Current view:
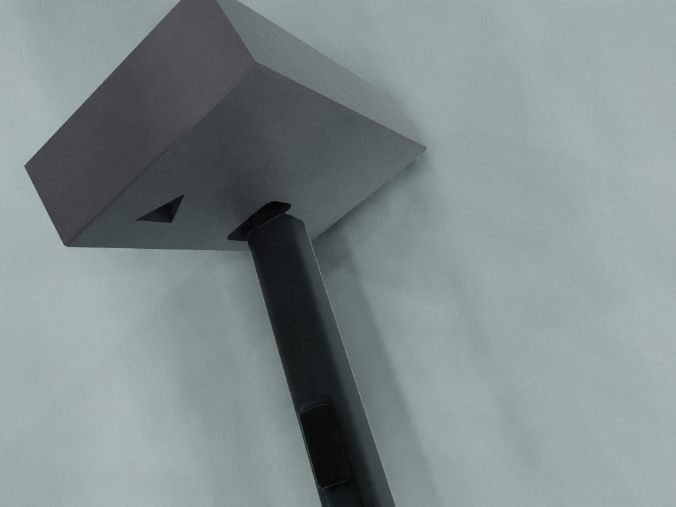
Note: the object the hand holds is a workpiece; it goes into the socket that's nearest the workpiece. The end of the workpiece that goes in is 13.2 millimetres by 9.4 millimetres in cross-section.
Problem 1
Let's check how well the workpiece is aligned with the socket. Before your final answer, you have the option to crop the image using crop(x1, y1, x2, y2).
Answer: crop(160, 80, 510, 430)
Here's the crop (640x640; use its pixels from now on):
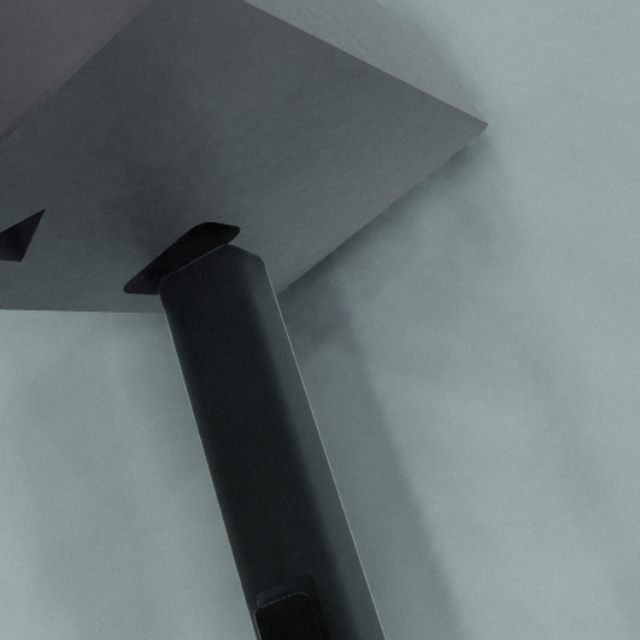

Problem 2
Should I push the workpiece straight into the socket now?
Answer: Not yet. Tilt the workpiece's tail end 13 degrees right and 6 degrees to the far side, pivoting on its leading end. Shift the workpiece 2.6 mm left and 3.0 mm to the far side. Then slide it straight in.

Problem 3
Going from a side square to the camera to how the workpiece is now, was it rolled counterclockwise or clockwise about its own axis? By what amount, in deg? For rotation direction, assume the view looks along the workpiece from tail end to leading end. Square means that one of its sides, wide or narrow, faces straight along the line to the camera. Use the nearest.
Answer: counterclockwise, 30 degrees

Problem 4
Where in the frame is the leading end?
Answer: [207, 265]

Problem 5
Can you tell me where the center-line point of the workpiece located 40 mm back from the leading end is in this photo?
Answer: [294, 553]

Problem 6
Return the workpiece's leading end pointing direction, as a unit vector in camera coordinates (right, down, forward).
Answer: [-0.30, -0.88, 0.36]

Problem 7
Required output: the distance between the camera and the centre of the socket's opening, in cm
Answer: 16.7 cm

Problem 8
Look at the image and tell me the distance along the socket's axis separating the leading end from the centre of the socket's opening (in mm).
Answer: 3.6 mm

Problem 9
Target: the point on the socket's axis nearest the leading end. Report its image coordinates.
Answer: [195, 281]

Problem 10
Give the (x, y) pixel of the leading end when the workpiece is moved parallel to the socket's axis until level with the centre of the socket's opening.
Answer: [194, 243]
